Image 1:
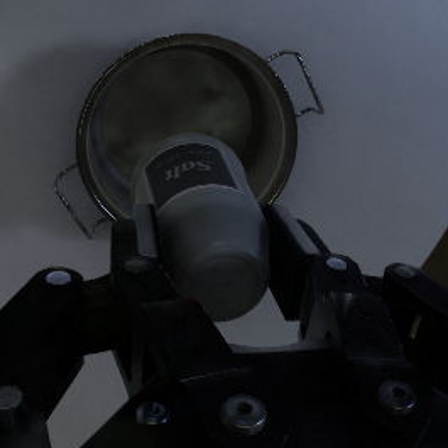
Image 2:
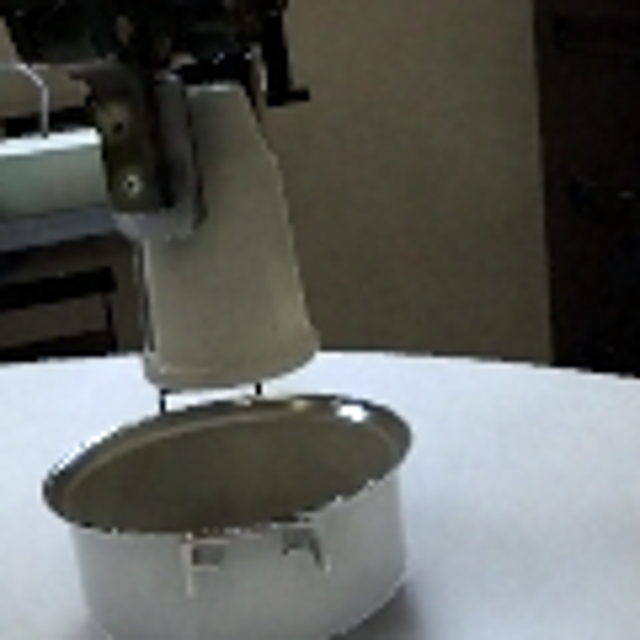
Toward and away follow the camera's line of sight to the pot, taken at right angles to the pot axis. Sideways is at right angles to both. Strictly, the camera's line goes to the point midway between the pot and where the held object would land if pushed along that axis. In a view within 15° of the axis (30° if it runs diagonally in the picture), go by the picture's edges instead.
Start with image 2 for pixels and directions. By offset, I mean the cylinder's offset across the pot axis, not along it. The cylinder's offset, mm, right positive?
5.1 mm
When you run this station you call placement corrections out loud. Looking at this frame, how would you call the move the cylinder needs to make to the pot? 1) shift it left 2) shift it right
1
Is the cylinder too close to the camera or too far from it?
Too close
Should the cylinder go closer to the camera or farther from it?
Farther
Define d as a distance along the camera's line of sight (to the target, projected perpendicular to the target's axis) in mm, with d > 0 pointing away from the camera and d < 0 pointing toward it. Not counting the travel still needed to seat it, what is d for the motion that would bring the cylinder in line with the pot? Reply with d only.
7.8
